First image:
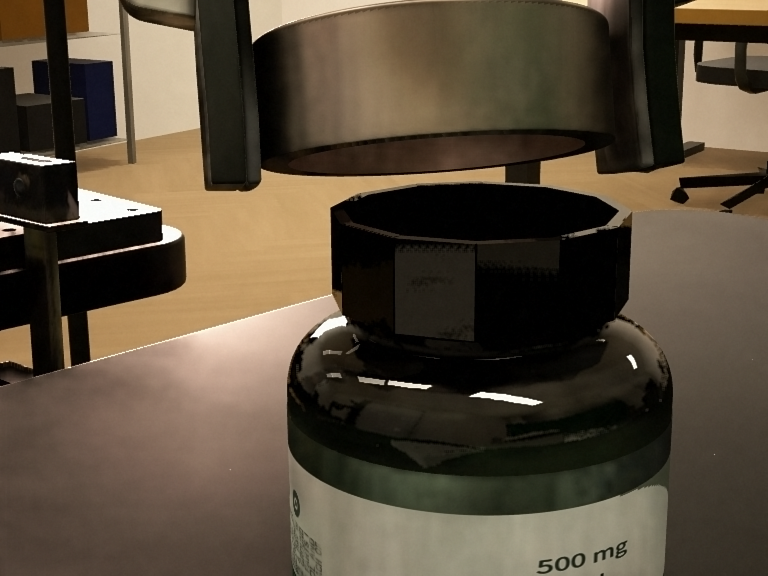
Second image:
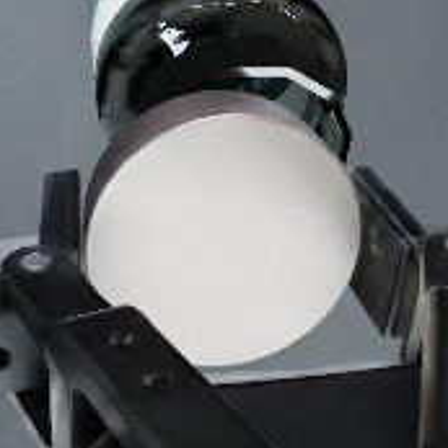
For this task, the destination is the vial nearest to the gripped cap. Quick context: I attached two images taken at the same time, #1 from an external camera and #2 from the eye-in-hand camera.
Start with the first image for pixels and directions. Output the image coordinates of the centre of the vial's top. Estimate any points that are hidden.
(479, 208)
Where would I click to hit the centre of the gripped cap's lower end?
(436, 156)
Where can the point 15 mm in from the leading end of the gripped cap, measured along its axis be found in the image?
(429, 58)
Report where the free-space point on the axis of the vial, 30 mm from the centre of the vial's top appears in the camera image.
(482, 18)
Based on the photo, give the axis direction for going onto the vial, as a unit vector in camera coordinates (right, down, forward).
[0.01, 0.96, 0.27]
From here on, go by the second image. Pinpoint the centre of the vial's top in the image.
(246, 161)
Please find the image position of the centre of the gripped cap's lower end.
(212, 213)
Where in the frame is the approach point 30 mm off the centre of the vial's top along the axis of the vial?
(276, 254)
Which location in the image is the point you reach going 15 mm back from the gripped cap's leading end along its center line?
(225, 244)
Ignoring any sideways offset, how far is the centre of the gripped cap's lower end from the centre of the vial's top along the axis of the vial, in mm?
10 mm
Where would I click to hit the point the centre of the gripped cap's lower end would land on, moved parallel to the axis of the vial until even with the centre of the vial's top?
(205, 185)
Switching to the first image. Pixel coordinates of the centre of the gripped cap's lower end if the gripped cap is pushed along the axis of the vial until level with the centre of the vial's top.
(435, 219)
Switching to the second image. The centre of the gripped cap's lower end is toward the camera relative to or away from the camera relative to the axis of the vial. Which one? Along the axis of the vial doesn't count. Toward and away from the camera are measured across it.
away
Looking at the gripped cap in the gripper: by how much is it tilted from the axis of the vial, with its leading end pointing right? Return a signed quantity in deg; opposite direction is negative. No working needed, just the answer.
-5
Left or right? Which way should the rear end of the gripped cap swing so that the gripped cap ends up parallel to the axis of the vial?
left
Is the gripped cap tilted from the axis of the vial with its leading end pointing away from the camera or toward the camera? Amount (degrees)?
away, 16 degrees
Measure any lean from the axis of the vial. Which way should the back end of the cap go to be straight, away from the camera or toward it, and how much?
Away from the camera, 16 degrees.
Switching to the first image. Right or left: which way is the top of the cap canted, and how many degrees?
Left, 4 degrees
